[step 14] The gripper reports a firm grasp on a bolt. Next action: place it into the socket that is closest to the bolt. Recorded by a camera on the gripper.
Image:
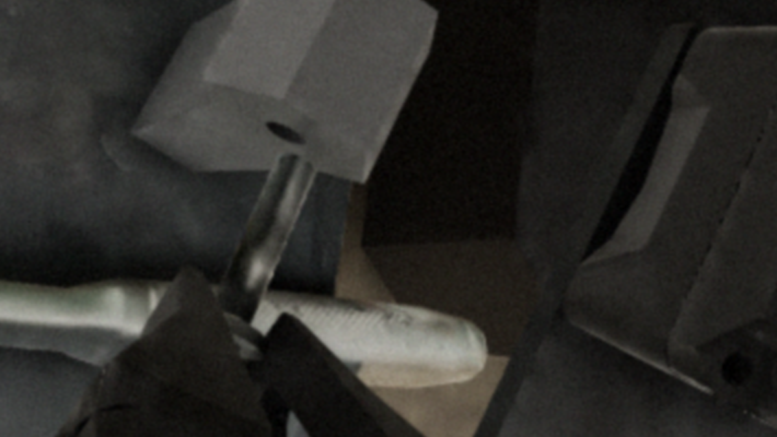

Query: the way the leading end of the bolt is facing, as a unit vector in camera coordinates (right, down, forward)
[0.37, -0.82, 0.44]
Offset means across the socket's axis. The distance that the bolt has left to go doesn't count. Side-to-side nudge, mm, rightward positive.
-5 mm
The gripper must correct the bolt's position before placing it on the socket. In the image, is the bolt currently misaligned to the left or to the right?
To the right
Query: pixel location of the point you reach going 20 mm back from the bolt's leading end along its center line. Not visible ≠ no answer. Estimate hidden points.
(256, 256)
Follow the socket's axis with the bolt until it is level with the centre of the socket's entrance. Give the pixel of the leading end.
(307, 144)
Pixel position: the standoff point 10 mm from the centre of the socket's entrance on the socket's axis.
(262, 179)
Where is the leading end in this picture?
(298, 162)
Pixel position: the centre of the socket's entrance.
(285, 133)
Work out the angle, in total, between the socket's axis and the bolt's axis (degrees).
8
